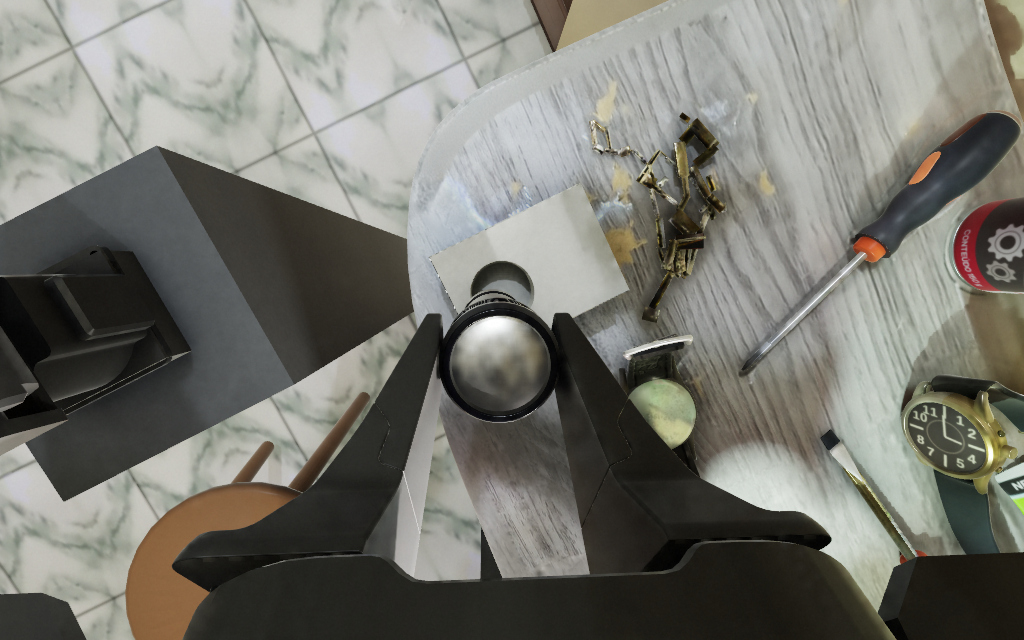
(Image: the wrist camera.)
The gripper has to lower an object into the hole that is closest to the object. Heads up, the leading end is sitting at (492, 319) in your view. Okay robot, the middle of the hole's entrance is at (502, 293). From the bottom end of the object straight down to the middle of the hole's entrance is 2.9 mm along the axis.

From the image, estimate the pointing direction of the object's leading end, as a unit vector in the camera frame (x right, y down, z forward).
[-0.06, -0.11, 0.99]
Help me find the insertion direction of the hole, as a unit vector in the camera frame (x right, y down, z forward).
[-0.05, -0.10, 0.99]
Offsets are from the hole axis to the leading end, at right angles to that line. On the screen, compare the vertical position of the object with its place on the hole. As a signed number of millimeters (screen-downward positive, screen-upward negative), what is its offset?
+11.9 mm
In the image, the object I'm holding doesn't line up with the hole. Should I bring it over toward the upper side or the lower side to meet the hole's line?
upper
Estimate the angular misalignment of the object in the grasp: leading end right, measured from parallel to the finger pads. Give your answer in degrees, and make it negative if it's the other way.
+1
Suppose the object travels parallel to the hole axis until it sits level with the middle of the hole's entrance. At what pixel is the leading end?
(492, 318)
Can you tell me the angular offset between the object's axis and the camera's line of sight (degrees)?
7°
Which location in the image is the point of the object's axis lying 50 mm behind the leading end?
(495, 335)
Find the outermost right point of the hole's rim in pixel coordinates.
(534, 292)
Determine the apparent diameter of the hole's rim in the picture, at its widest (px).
65 px
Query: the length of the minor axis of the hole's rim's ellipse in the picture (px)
64 px
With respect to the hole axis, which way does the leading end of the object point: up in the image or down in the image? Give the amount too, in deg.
Up, 1°
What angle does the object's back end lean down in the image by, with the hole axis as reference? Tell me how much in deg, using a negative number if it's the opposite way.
+1
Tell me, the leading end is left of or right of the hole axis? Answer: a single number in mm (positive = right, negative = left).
-4.5
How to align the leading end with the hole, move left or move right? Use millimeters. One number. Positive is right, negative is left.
+4.5
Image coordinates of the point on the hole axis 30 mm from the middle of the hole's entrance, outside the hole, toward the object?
(504, 296)
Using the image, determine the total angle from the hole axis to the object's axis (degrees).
1°
